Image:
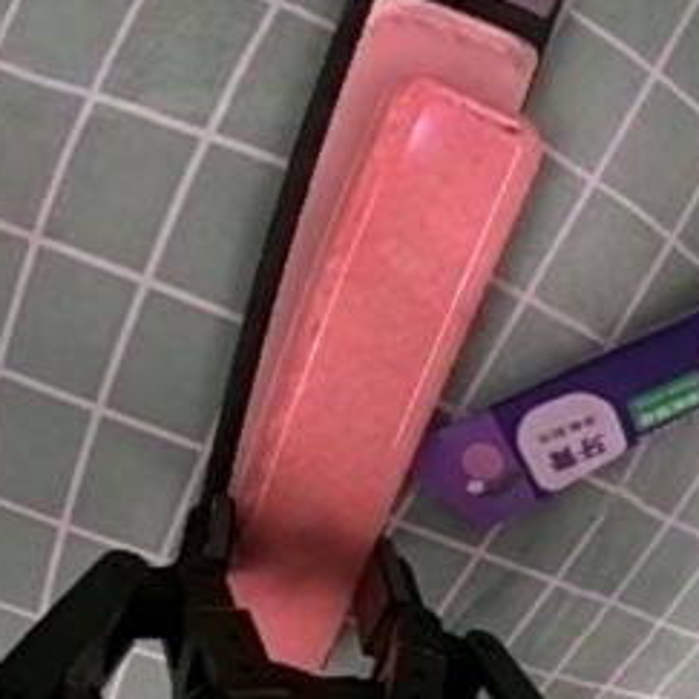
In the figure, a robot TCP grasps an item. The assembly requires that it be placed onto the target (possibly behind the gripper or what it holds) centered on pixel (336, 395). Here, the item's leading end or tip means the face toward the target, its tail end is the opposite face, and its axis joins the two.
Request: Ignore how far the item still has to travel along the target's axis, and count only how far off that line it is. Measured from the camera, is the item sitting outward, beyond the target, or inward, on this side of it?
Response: Outward

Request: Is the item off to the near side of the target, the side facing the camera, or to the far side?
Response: far

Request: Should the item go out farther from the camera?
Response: No

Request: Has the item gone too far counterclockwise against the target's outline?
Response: No

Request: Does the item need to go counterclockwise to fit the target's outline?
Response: Yes

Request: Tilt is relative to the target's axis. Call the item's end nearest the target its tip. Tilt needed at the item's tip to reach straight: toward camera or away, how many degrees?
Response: Toward, 2°
